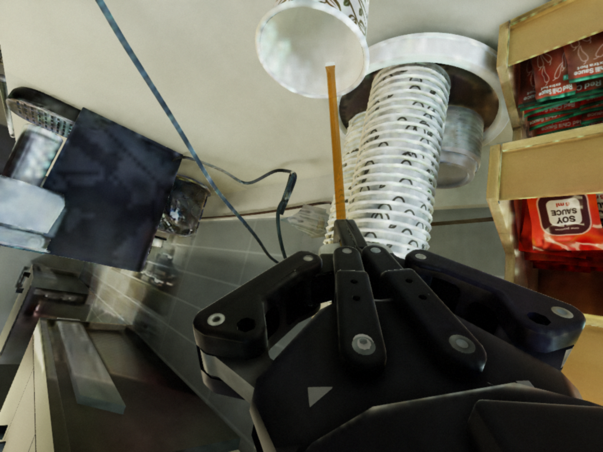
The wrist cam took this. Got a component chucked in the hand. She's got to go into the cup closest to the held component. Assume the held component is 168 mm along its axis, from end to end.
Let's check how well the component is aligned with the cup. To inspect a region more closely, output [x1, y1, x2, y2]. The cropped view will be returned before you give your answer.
[190, 0, 500, 310]
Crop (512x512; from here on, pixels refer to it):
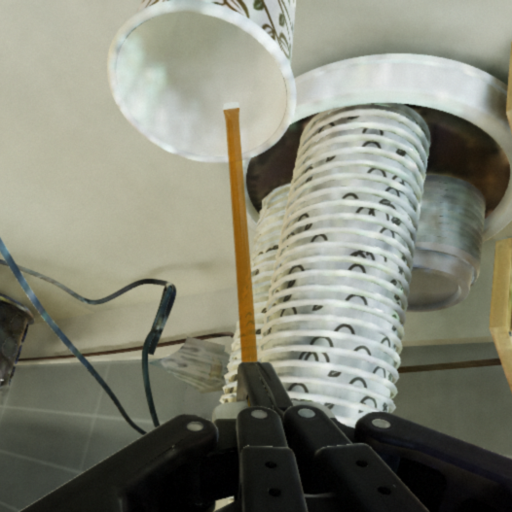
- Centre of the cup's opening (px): [199, 99]
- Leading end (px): [230, 102]
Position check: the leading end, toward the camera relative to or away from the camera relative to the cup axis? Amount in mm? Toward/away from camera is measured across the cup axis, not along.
Toward, 8.0 mm
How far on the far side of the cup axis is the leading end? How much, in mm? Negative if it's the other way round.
-8.0
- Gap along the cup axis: 3.8 mm
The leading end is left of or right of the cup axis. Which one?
Right
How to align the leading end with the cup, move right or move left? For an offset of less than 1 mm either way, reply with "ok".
Left
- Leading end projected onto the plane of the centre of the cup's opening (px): [232, 95]
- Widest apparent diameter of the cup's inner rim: 180 px
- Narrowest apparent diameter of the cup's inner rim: 139 px
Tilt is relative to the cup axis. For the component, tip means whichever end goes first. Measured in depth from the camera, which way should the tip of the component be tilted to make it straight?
Toward the camera
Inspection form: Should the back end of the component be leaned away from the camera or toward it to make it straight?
The back end should be leaned 5° away from the camera.
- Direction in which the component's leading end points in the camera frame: [-0.03, -0.96, 0.28]
